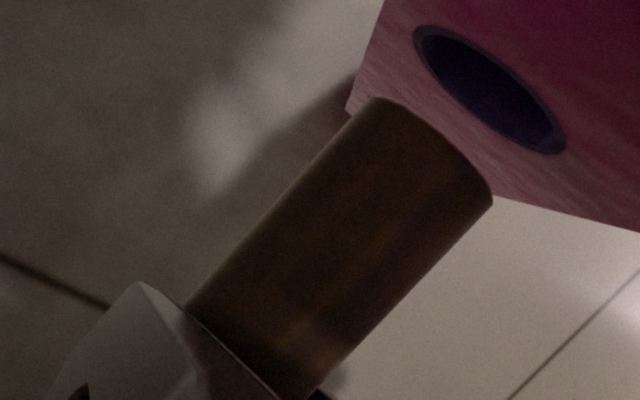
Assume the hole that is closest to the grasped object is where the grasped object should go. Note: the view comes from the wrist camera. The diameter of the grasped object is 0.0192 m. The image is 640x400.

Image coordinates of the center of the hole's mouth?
(483, 92)
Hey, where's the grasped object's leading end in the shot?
(434, 145)
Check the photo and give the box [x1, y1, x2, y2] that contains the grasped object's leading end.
[374, 89, 498, 200]
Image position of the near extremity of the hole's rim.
(504, 70)
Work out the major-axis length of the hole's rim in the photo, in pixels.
165
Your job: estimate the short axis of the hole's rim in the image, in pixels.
52
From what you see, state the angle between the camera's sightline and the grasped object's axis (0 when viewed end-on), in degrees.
81
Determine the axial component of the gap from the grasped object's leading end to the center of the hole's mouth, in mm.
9.2
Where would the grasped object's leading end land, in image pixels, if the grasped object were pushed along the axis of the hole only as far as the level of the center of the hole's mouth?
(486, 87)
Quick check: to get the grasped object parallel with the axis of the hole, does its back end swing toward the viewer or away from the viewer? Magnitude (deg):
1 degree away
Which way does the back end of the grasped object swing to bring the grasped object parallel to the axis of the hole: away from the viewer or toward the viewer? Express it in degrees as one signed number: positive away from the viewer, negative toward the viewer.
1
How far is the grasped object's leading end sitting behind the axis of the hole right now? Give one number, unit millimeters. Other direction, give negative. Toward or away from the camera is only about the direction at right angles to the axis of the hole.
-2.5
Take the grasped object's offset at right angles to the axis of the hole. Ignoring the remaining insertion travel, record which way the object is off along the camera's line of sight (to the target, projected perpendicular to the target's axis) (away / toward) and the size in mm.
Toward, 2.5 mm
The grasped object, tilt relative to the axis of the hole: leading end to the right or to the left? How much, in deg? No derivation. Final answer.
1 degree right
